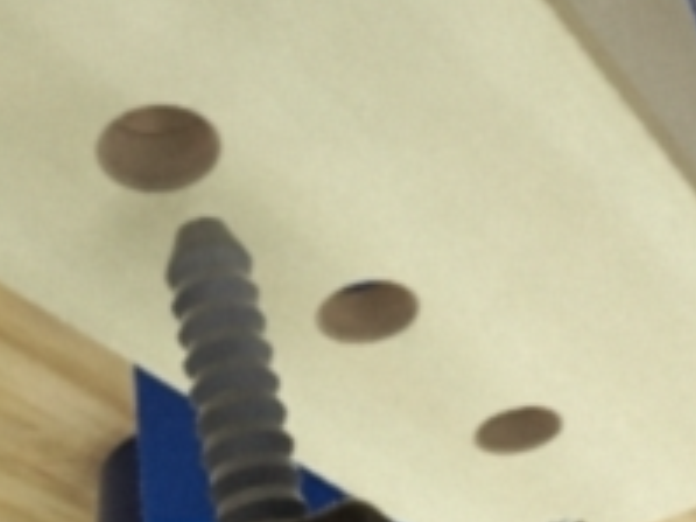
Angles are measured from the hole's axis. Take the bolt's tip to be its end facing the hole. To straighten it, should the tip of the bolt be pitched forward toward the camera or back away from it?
The tip should be pitched back away from the camera.
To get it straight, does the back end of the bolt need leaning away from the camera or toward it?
Toward the camera
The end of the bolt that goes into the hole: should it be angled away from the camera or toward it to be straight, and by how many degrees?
Away from the camera, 7°
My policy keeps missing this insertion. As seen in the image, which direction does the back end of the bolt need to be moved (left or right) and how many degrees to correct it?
Left, 5 degrees
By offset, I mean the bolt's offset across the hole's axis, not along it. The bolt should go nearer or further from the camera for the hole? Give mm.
Nearer, 2.7 mm.
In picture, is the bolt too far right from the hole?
Yes
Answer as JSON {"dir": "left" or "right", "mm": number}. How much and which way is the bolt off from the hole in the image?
{"dir": "right", "mm": 3.6}
